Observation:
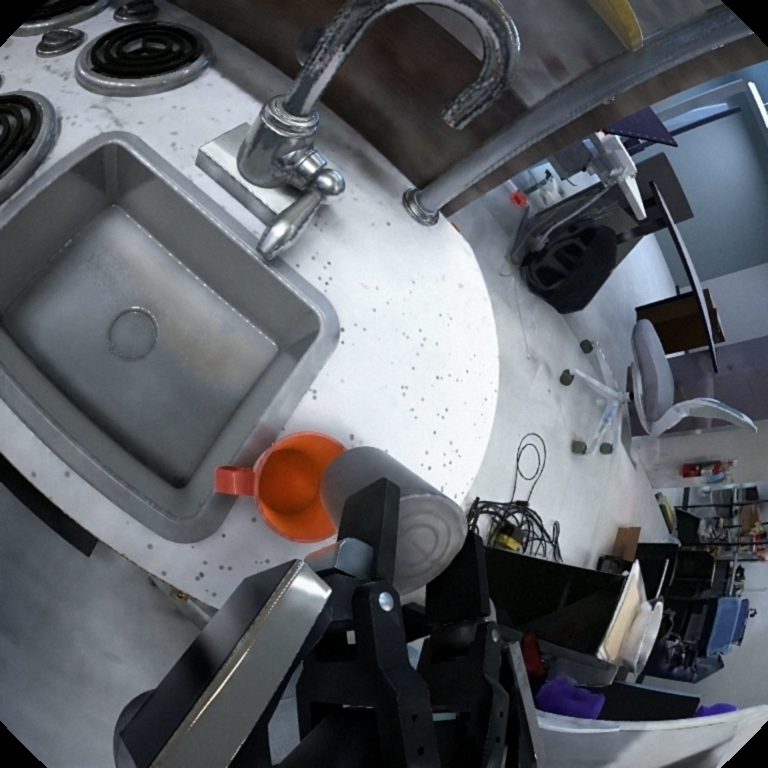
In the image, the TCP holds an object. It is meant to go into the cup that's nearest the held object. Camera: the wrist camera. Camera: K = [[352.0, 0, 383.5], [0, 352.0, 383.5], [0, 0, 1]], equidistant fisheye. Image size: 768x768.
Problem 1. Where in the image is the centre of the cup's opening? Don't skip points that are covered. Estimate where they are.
(310, 488)

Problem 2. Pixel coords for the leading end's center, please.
(361, 486)

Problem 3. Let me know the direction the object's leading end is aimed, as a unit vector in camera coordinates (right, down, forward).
[-0.38, -0.11, 0.92]

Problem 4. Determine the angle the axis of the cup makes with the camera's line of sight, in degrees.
22 degrees

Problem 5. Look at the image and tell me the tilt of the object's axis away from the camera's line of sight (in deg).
29 degrees

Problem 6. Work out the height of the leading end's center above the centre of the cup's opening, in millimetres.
13.8 mm

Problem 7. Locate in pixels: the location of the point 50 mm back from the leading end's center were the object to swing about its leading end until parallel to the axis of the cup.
(426, 497)

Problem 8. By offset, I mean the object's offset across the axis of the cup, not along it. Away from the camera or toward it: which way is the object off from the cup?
away

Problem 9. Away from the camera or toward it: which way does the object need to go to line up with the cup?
toward

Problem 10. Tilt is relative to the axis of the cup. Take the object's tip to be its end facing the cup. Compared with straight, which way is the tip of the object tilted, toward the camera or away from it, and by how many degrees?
Away from the camera, 6°

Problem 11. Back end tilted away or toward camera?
toward

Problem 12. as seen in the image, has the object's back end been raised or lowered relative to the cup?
it's been lowered.
